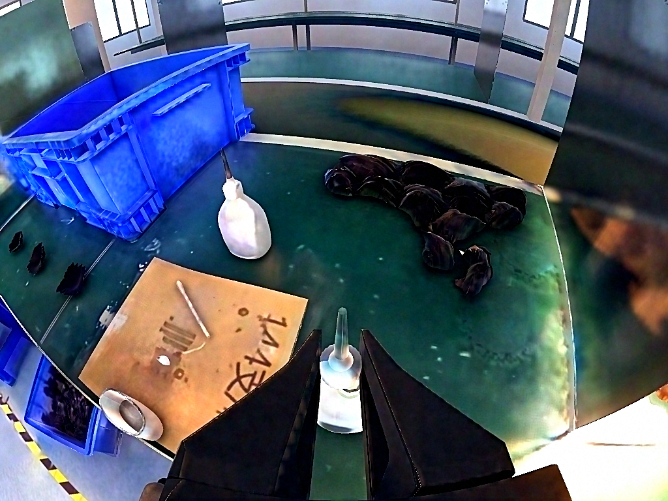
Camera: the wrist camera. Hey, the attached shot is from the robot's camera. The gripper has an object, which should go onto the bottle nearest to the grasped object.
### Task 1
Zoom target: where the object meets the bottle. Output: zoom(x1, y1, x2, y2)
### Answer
zoom(290, 320, 410, 440)
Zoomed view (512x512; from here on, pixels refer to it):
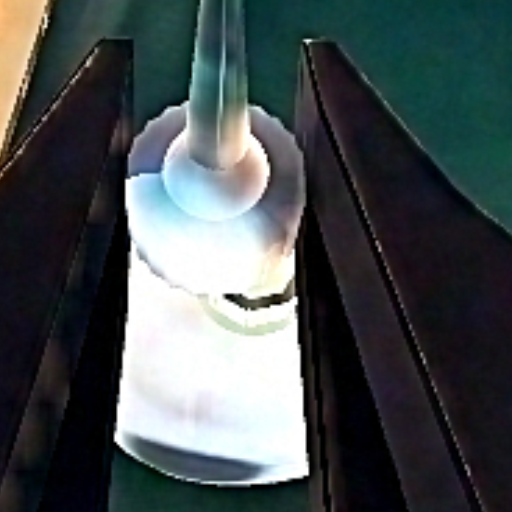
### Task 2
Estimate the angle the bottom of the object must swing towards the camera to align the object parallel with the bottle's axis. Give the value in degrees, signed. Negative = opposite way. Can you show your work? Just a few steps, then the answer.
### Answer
If it were straight, the object would be seen about 18° from end-on
It's seen about 20° from end-on
Its upper end leans 20 - 18 = 2° further from the camera, so its bottom points nearer to the camera
Answer: -2
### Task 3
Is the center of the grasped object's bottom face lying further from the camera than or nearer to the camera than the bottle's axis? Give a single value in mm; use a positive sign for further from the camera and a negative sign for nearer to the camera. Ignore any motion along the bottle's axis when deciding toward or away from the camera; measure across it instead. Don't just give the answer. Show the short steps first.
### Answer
Bottom at (214, 215), bottle at (256, 259)
Gap along the axis ≈ 26.0 mm
Pushed straight on, it lands at (212, 286)
Its miss has a component of 29.4 px nearer to the camera
Scale that way ≈ 8.41 px/mm
Offset = 29.4 / 8.41 = 3.5 mm
Answer: -3.5
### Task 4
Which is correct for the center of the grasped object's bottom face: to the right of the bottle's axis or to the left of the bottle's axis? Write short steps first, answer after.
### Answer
Bottom at (214, 215), bottle at (256, 259)
Gap along the axis ≈ 26.0 mm
Pushed straight on, it lands at (212, 286)
Its miss has a component of 41.8 px to the left
Scale that way ≈ 8.96 px/mm
Offset = 41.8 / 8.96 = 4.7 mm
Answer: left
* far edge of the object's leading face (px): (220, 136)
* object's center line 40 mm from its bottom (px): (220, 11)
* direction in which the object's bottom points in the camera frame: [0.01, 0.68, 0.73]
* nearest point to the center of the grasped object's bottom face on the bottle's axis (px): (266, 184)
